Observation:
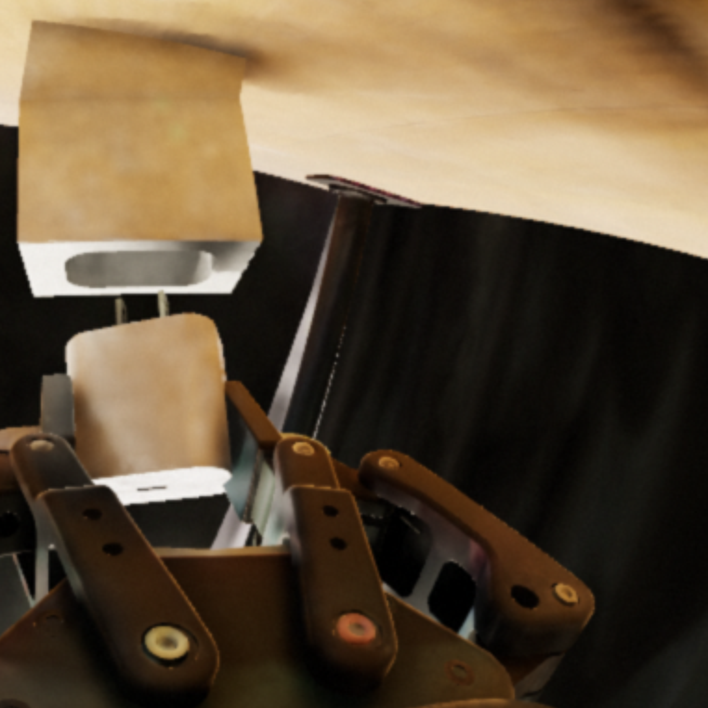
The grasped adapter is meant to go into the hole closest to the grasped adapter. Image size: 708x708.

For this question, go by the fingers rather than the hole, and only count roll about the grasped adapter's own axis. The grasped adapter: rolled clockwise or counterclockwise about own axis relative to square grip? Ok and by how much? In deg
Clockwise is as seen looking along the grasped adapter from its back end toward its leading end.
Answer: 25° counterclockwise
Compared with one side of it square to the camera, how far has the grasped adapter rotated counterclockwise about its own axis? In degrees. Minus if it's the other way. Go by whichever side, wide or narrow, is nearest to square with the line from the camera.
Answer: 14
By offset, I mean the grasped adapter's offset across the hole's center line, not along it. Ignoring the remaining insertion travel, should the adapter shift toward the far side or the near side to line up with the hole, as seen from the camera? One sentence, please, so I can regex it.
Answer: It should shift toward the near side.
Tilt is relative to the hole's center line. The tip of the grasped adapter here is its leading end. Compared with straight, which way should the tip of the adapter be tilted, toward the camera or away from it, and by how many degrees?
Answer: Toward the camera, 14°
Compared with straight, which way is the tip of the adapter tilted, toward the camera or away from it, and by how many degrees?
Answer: Away from the camera, 14°
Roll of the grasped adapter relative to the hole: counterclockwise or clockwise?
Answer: Counterclockwise
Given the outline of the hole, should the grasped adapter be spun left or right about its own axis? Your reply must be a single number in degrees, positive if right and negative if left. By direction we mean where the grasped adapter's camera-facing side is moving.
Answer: 19
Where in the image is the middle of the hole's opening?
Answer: (140, 270)
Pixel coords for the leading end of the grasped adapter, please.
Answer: (141, 297)
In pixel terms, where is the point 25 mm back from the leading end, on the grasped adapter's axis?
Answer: (146, 373)
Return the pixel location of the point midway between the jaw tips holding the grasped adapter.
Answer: (138, 408)
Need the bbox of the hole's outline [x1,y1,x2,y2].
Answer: [64, 250, 216, 288]
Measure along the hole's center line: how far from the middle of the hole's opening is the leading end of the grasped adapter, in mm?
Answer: 6.0 mm
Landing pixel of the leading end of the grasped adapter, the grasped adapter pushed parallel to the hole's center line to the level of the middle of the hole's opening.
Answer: (140, 278)
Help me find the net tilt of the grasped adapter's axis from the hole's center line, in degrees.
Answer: 14
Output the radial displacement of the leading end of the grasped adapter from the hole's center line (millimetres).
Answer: 6.4
